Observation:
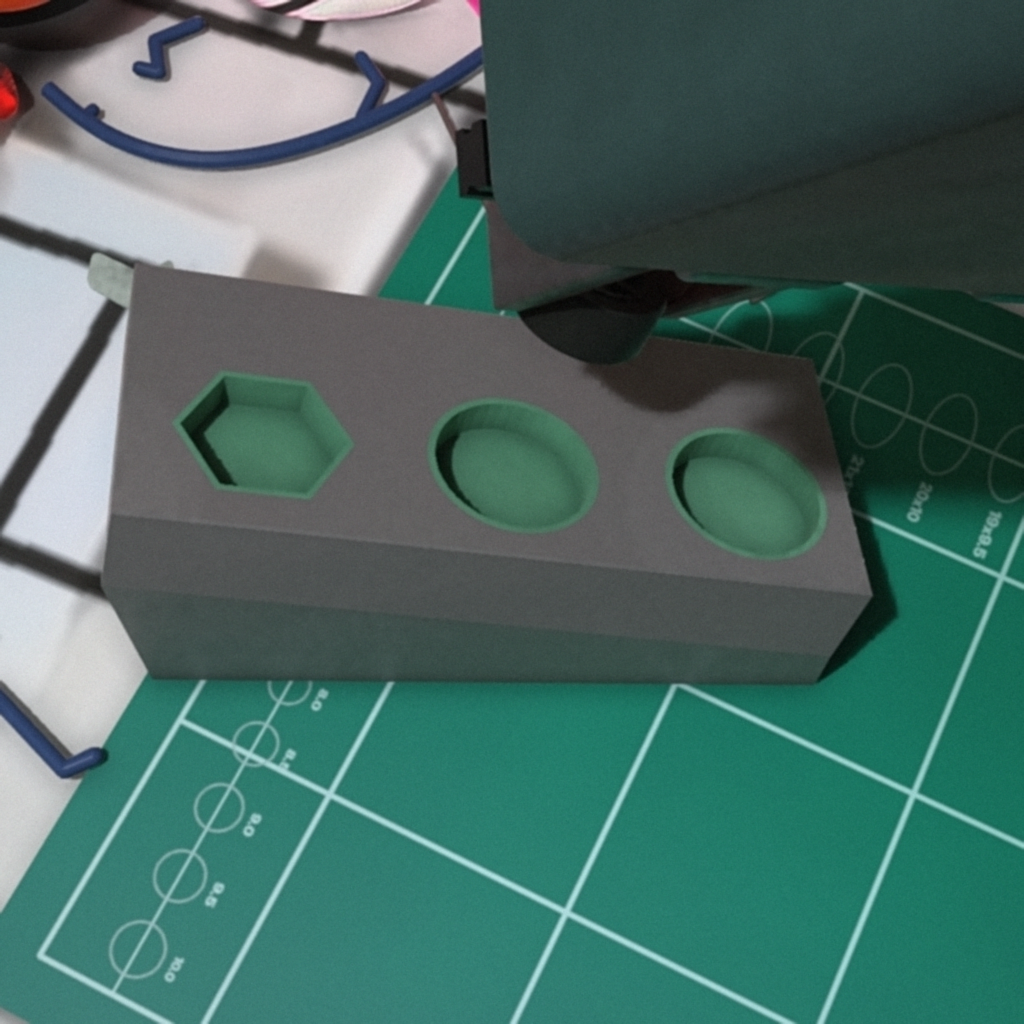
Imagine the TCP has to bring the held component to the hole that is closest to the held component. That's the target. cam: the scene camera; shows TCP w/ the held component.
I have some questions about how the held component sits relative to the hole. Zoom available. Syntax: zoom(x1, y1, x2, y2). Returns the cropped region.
zoom(410, 290, 800, 680)
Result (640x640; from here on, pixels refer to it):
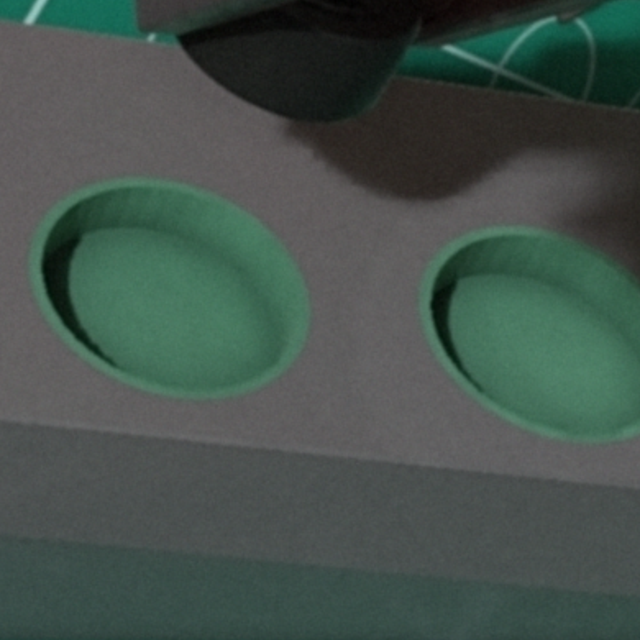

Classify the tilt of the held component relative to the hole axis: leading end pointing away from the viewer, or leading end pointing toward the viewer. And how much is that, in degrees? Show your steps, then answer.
If it were straight, the held component would be seen about 49° from end-on
It's seen about 59° from end-on
Its rear end leans 59 - 49 = 10° away from the viewer, so its leading end points toward the viewer
So: Toward, 10 degrees

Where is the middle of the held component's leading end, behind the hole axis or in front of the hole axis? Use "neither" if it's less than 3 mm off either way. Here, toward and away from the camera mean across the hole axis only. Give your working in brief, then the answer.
Leading end at (271, 47), hole at (170, 285)
Gap along the axis ≈ 30.8 mm
Pushed straight in, it lands at (191, 246)
Its miss has a component of 43.2 px away from the viewer
Scale that way ≈ 6.52 px/mm
Offset = 43.2 / 6.52 = 6.6 mm
So: Behind

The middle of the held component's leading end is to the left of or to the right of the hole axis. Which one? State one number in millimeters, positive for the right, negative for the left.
0.5

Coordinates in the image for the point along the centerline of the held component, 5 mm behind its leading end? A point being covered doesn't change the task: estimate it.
(291, 10)

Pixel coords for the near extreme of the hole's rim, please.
(134, 376)

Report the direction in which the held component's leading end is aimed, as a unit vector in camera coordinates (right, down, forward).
[-0.40, 0.69, 0.60]

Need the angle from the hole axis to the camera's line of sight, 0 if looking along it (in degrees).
44 degrees

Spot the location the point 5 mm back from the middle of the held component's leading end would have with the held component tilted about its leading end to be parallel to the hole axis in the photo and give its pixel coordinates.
(285, 12)

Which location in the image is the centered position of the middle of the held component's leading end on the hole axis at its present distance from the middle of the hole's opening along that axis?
(250, 85)
